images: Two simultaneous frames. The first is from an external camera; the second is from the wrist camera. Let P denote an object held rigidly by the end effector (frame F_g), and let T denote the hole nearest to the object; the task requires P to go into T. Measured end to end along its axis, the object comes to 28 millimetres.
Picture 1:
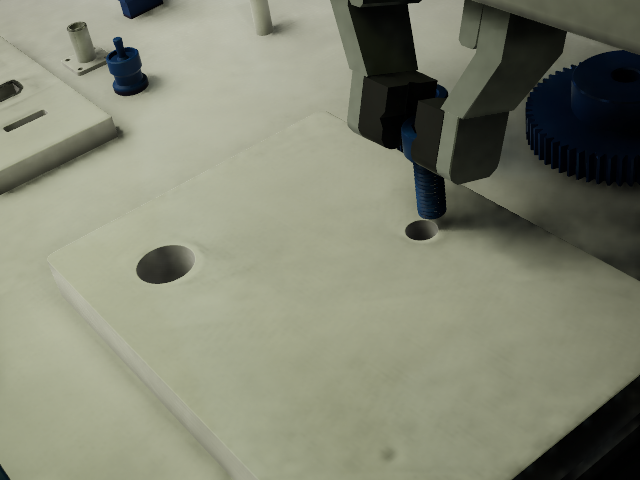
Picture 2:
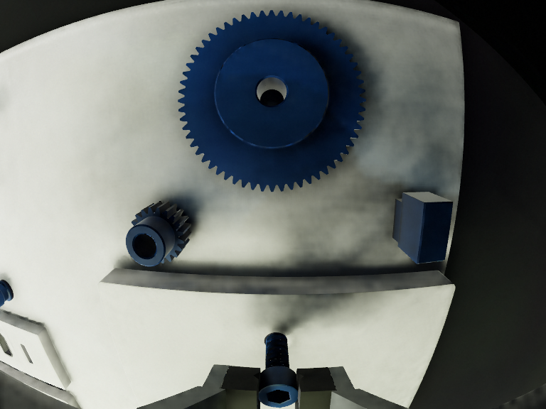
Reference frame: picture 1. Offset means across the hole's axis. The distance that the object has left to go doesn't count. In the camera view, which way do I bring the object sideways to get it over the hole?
To the left

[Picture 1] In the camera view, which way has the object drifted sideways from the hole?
To the right

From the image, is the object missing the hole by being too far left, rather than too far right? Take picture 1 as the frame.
No

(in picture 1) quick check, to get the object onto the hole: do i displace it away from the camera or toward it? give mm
toward the camera, 2.6 mm
